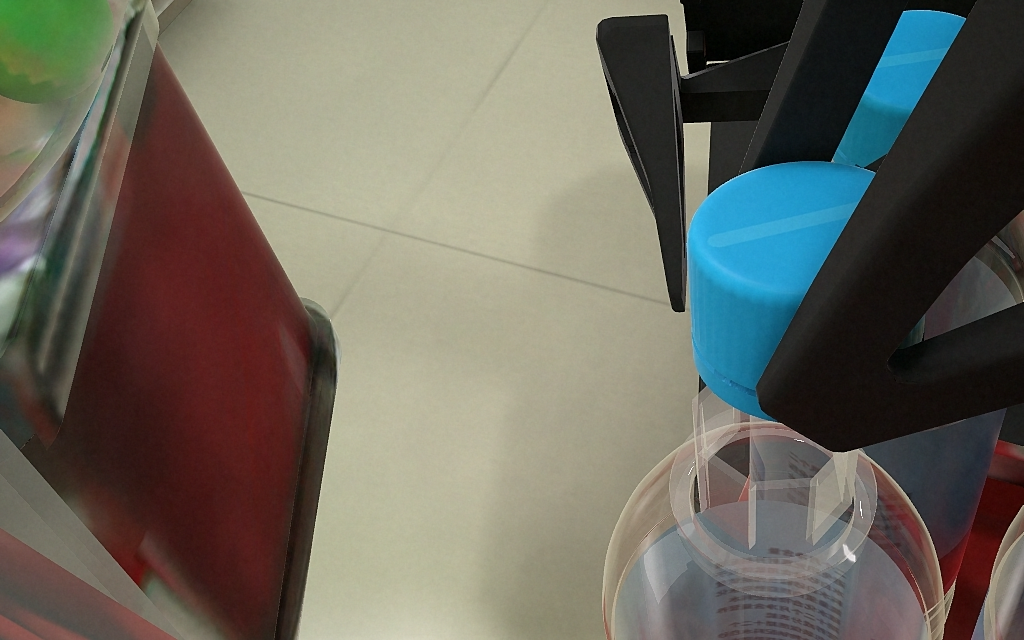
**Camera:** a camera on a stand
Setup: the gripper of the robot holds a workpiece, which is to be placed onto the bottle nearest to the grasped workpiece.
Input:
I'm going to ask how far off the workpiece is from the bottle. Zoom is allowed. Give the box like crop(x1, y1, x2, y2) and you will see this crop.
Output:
crop(630, 130, 1010, 510)
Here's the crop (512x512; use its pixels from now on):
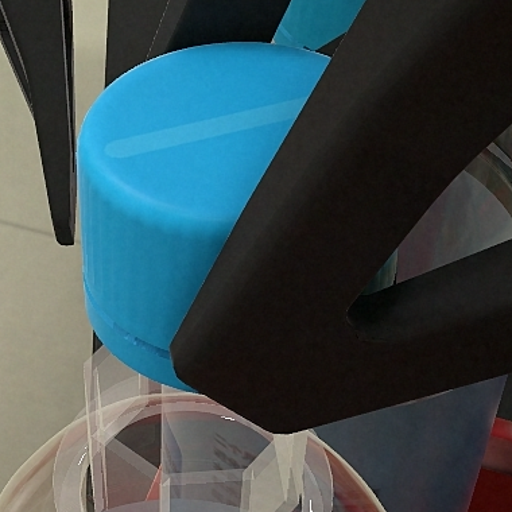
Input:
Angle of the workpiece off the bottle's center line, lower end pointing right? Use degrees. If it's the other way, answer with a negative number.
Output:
+2
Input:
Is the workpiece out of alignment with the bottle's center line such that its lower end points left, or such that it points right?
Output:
right
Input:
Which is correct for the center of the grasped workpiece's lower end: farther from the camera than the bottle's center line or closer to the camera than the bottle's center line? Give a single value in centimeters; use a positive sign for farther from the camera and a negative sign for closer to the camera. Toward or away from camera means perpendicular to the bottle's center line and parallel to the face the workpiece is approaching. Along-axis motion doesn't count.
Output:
+0.1
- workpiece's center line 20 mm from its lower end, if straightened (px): (244,154)
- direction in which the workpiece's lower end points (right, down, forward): [0.15, 0.76, 0.63]
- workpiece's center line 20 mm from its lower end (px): (236,126)
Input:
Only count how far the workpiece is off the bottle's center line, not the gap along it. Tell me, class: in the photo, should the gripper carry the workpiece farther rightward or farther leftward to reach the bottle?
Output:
It should carry it farther leftward.
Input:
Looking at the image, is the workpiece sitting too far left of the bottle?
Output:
No
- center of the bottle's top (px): (193,391)
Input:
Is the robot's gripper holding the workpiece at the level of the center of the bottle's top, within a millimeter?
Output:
no
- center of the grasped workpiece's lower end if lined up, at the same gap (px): (196,297)
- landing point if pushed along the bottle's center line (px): (230,385)
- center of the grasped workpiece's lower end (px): (236,290)
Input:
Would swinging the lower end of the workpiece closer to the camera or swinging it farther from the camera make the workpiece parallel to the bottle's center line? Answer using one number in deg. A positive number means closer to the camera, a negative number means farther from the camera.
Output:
-11
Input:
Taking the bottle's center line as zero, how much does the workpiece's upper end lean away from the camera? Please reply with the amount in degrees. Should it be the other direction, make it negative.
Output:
+11
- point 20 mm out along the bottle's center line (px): (196,276)
